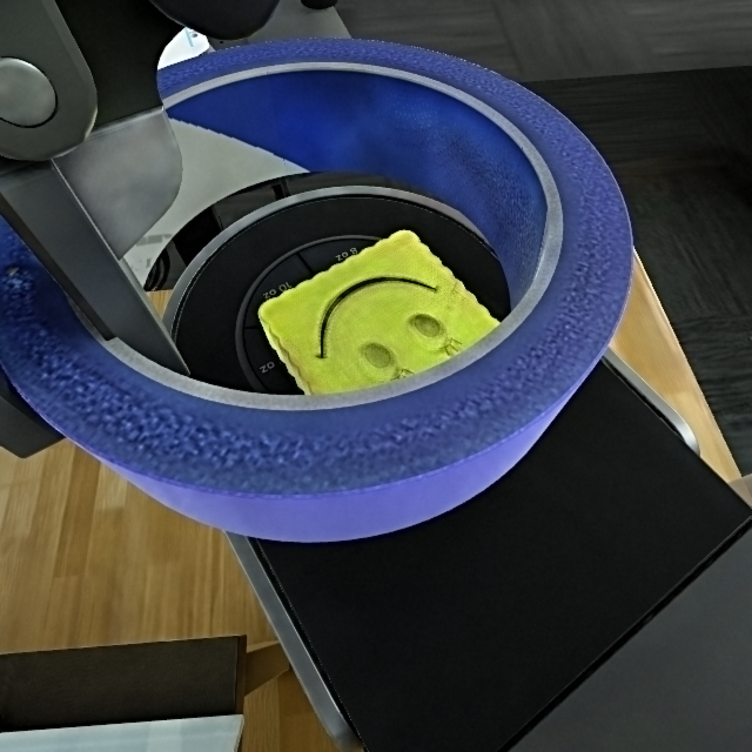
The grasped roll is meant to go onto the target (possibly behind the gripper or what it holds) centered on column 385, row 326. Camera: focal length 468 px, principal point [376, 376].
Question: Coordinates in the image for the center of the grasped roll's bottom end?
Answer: [326, 288]

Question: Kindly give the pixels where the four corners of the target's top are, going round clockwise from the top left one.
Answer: [250, 307], [408, 223], [526, 347], [354, 460]

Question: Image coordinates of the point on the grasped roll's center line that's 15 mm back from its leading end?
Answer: [319, 233]

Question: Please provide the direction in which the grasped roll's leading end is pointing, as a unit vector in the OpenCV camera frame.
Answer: [-0.01, 0.51, 0.86]

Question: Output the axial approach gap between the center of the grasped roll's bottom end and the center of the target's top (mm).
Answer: 22.1

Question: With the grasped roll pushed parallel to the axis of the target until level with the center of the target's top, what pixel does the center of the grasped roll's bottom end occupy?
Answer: [335, 342]

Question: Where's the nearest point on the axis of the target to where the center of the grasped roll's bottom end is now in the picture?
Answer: [385, 271]

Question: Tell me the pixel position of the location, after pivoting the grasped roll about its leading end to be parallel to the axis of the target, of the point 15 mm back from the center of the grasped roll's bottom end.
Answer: [317, 237]

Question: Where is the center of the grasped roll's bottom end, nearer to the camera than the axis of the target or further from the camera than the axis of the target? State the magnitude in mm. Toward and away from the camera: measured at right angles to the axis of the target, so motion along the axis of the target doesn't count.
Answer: 3.5 mm nearer

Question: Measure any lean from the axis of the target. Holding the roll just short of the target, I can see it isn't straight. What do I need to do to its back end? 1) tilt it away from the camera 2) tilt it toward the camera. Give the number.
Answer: 2

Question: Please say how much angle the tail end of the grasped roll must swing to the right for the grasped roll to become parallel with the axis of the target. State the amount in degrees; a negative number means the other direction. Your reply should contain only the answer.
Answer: -1

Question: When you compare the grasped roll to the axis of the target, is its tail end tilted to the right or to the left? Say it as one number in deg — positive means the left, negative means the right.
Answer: -1
